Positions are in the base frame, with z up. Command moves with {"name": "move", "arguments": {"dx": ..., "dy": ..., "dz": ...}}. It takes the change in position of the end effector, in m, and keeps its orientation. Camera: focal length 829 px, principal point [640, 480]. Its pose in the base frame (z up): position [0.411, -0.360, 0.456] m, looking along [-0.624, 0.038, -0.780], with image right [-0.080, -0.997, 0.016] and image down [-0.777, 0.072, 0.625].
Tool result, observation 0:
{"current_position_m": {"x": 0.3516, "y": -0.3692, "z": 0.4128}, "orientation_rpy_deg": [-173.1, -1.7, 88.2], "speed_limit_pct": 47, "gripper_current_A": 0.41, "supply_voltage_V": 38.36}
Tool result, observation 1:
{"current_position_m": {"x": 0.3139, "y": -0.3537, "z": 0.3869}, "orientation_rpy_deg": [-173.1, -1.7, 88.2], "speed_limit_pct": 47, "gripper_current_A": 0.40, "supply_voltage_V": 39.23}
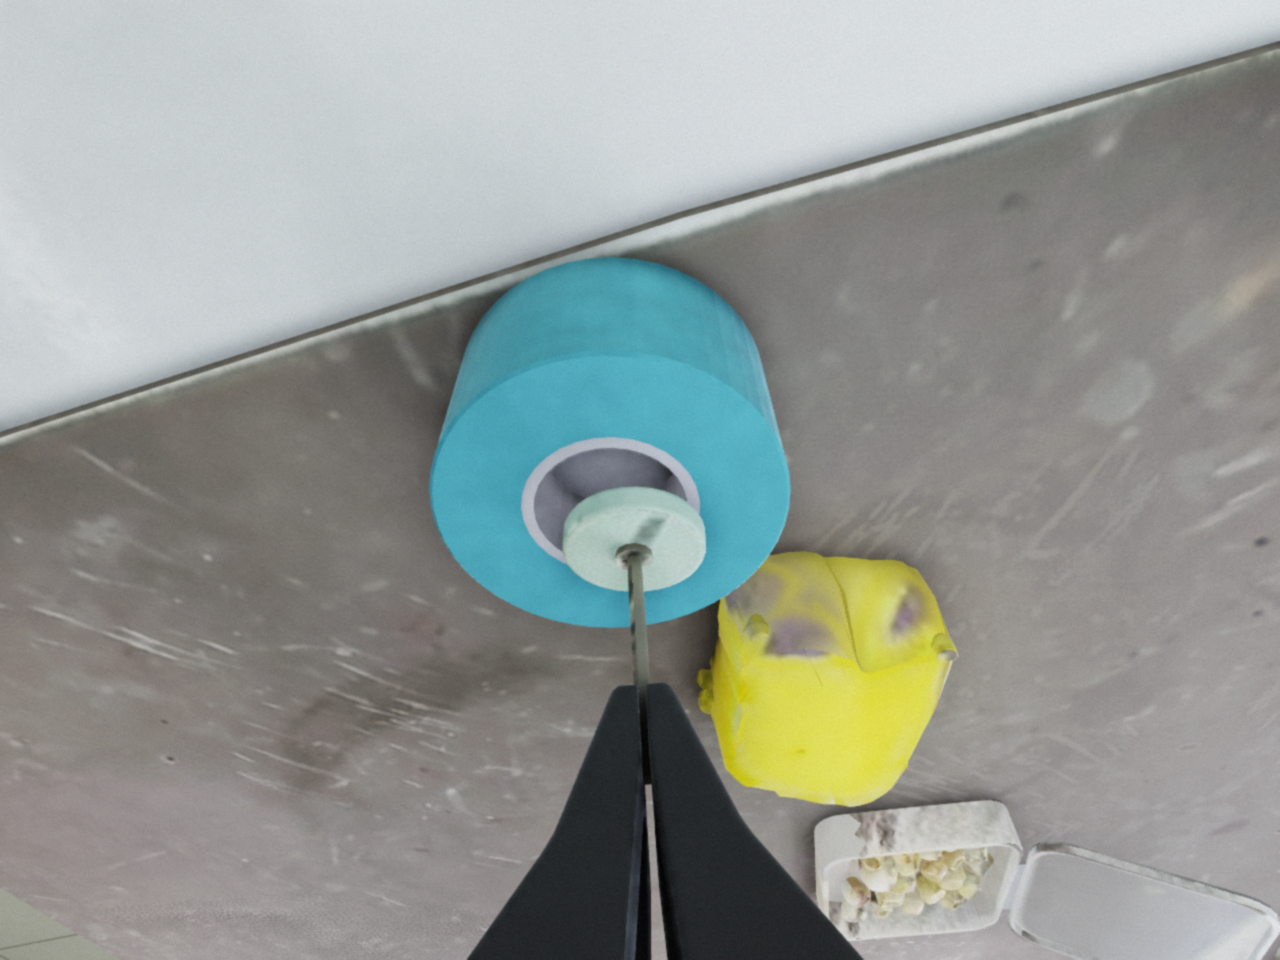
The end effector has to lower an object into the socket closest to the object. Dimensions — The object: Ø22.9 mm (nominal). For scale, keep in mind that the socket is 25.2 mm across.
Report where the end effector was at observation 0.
{"x": 0.3516, "y": -0.3692, "z": 0.4128}

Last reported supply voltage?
39.23 V

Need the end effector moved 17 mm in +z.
{"name": "move", "arguments": {"dx": 0.0000, "dy": 0.0000, "dz": 0.0170}}
